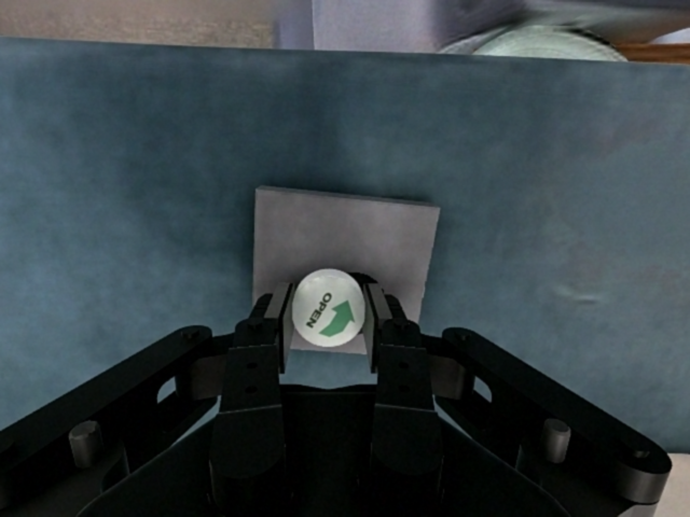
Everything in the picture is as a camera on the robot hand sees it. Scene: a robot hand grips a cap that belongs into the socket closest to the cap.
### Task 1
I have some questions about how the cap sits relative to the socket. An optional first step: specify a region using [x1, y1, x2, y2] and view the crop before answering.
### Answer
[210, 190, 400, 380]
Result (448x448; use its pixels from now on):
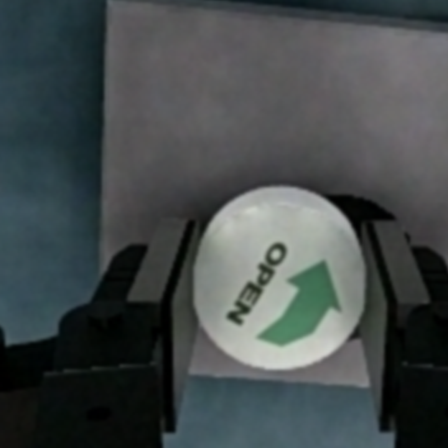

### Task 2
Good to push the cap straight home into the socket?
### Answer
Not yet. Tilt the cap's back end 8.5 degrees away from the camera, pivoting on its leading end. Shift the cap 11 mm right and 3 mm away from the camera. Then push it straight in.
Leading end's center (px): (279, 266)
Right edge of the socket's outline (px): (415, 265)
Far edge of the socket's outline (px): (337, 342)
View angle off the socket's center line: 26.3 degrees
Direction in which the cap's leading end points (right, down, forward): [-0.04, -0.18, 0.98]
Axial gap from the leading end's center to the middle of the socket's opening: 4 mm
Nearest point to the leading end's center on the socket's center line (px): (334, 278)
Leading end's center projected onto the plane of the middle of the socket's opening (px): (279, 258)
